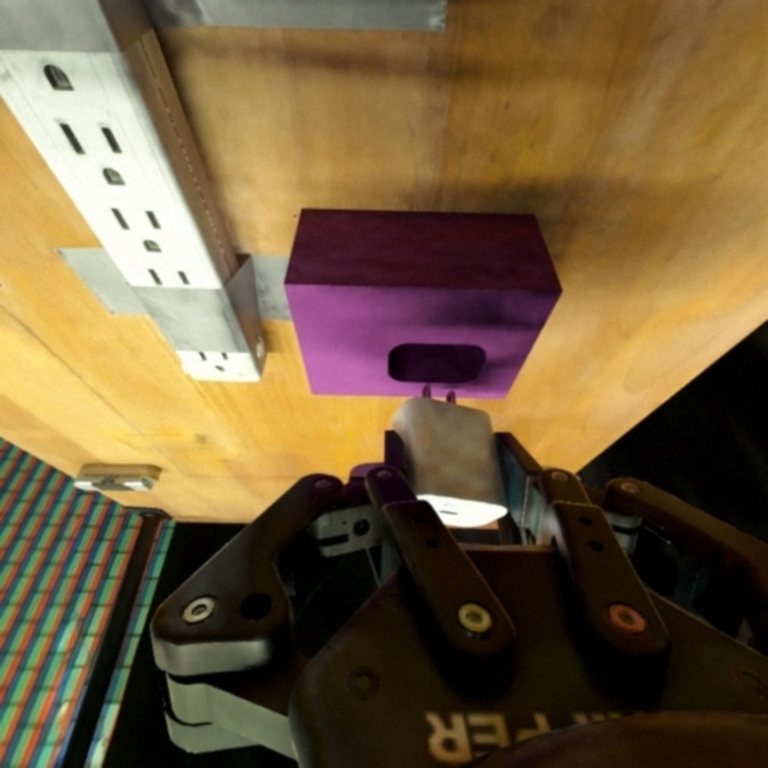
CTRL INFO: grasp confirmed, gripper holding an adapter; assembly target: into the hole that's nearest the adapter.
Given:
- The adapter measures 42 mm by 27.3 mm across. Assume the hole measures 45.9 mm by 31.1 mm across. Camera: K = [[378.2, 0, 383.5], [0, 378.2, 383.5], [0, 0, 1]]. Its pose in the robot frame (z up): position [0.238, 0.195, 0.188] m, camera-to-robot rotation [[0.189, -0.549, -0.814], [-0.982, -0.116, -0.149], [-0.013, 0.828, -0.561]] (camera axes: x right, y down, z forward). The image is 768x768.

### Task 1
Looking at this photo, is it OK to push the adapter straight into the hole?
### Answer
No. Swing the adapter's tail end 2° away from the camera, pivoting on its leading end. Roll it 20° counterclockwise, as seen from its tail end. Move the adapter 3.2 mm towards the camera. Then guide it straight in.
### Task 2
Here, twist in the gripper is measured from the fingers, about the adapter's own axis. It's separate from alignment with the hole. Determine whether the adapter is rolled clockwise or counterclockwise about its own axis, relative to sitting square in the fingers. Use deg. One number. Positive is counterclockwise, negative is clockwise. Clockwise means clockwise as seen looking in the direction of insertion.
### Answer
-20
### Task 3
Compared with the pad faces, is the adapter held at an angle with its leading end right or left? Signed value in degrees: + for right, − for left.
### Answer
+1
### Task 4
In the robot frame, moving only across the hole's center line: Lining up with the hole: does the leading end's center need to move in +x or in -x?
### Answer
+x
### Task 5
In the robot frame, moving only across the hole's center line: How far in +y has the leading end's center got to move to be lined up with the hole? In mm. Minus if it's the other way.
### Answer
+1.4
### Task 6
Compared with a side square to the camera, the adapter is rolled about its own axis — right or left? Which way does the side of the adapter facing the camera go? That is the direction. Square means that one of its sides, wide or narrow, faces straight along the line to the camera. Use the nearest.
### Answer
Right
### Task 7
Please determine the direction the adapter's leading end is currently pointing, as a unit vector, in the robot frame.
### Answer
[-0.04, -0.01, -1.00]
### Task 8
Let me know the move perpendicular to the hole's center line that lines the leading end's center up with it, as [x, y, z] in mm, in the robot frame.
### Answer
[2.9, 1.4, 0.0]
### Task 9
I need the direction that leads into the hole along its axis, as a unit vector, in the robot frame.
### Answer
[0.00, 0.00, -1.00]
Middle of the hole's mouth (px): [435, 364]
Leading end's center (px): [438, 389]
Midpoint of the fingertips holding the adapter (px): [444, 450]
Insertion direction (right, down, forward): [0.01, -0.83, 0.56]
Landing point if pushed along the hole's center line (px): [436, 368]
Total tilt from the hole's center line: 2°
